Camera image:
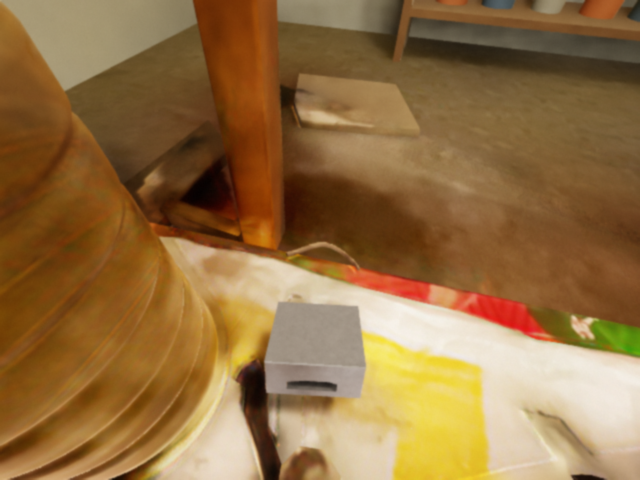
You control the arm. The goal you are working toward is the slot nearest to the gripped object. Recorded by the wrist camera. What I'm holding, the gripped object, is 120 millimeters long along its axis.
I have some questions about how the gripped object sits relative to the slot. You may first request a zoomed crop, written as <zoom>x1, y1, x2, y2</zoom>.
<zoom>250, 330, 400, 480</zoom>
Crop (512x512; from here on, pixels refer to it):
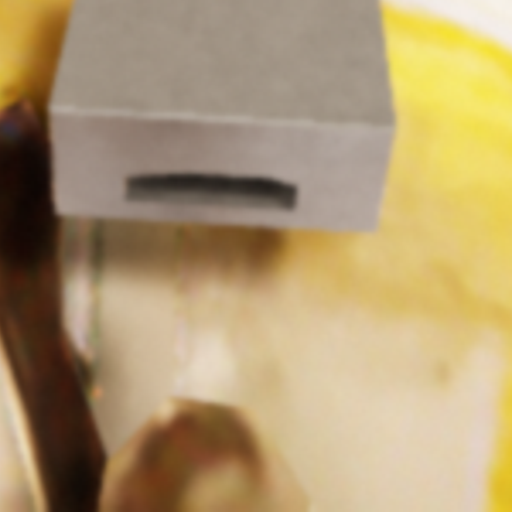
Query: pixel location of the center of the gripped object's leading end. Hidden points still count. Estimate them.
[207, 408]
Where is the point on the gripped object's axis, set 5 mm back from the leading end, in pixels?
[205, 455]
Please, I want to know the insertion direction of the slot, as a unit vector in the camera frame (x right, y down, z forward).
[0.03, -0.47, 0.88]
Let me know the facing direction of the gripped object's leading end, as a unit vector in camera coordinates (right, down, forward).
[0.00, -0.10, 1.00]
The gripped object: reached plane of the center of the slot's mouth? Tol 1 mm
No
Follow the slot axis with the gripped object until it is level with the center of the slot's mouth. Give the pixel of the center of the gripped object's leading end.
[218, 185]
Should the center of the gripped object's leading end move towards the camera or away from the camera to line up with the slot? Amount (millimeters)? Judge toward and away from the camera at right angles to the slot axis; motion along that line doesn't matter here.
Away, 1 mm
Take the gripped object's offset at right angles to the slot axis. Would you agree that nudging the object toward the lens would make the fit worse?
Yes
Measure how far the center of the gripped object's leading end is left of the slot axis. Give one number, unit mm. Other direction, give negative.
-1
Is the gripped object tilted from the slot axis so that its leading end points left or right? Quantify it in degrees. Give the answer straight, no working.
Left, 0.7 deg
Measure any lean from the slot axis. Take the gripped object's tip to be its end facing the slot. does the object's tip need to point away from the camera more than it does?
no
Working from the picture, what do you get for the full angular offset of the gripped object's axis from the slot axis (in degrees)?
22.4 deg
